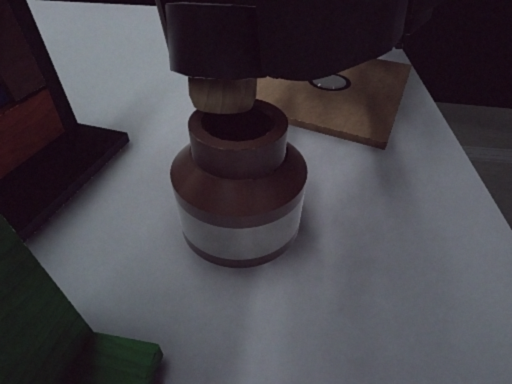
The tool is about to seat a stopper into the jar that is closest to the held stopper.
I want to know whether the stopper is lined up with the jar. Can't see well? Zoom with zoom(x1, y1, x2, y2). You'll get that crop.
zoom(110, 0, 320, 210)
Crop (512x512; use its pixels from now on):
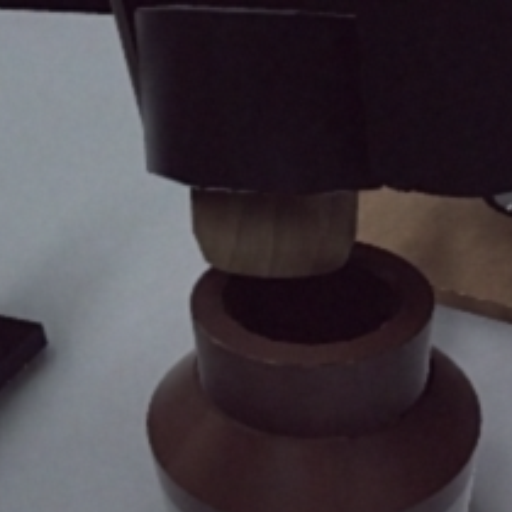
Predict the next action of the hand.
Tilt the stopper's rear end 2.8 deg to the left and 15.3 deg toward the viewer, pivoting on its leading end. Shift the stopper 0.50 cm to the right and 0.18 cm toward the viewer. Then push it straight in.
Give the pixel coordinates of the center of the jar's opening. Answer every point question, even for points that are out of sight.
[313, 292]
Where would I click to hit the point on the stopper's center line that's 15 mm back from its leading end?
[275, 142]
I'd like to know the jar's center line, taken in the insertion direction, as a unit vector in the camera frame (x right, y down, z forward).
[-0.02, 0.73, 0.69]
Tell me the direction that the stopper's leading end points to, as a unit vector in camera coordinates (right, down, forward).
[-0.05, 0.88, 0.47]
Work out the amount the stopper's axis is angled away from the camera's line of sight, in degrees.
76.9 deg
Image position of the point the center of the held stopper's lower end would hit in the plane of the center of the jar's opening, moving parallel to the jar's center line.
[277, 287]
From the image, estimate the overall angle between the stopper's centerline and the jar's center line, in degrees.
15.6 deg
